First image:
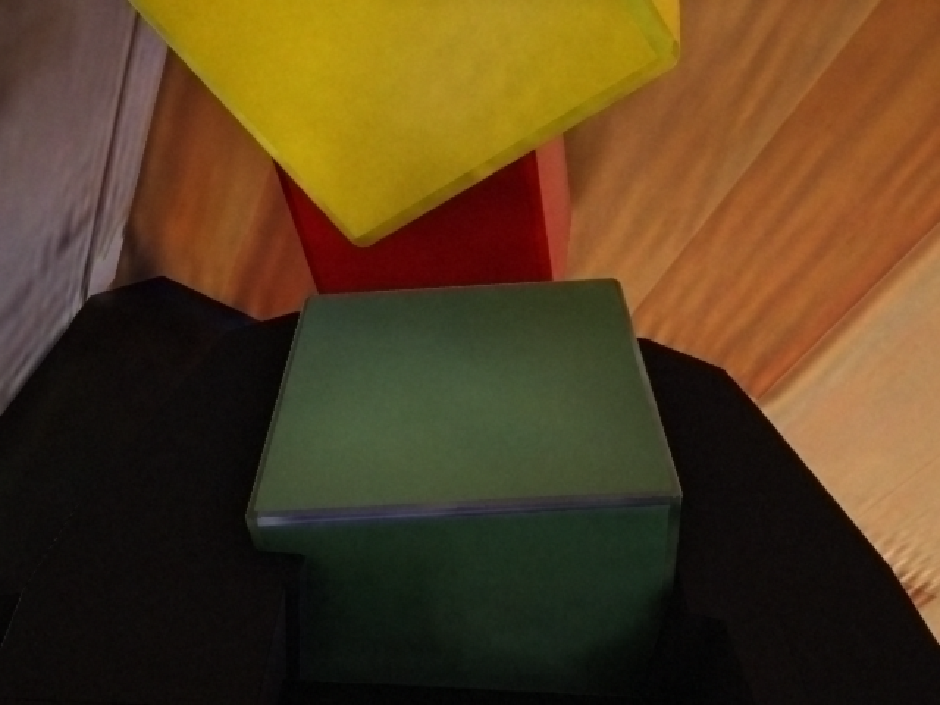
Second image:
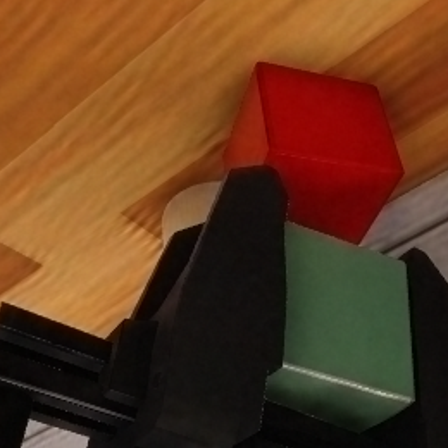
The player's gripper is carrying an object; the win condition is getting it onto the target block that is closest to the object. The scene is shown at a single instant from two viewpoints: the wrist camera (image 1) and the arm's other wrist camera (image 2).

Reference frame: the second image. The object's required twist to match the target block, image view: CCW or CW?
CCW

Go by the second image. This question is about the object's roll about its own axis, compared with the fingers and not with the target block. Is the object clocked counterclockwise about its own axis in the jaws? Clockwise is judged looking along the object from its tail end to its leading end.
yes

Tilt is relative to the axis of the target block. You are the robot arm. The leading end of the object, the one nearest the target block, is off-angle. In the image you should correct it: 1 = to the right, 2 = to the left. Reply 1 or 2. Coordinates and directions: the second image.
2

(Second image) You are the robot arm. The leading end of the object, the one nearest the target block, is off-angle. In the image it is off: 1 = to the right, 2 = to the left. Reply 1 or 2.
1

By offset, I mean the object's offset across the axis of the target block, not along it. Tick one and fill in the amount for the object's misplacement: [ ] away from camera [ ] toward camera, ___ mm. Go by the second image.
Toward camera, 7.7 mm
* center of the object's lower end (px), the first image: [471, 407]
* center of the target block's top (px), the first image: [420, 252]
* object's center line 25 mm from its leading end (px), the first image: [474, 609]
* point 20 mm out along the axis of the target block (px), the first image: [384, 363]
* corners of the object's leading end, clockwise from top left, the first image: [302, 292], [621, 274], [612, 503], [347, 516]
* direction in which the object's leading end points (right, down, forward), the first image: [-0.01, -0.58, 0.81]
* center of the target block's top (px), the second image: [315, 212]
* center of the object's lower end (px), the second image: [298, 279]
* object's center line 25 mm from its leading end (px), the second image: [293, 397]
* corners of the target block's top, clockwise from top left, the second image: [271, 150], [408, 173], [350, 262], [230, 247]
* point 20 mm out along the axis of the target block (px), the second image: [331, 285]
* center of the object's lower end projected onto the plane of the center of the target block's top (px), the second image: [283, 193]
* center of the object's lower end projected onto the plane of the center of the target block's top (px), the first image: [498, 275]

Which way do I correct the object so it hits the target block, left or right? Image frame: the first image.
left

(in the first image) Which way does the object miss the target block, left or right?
right
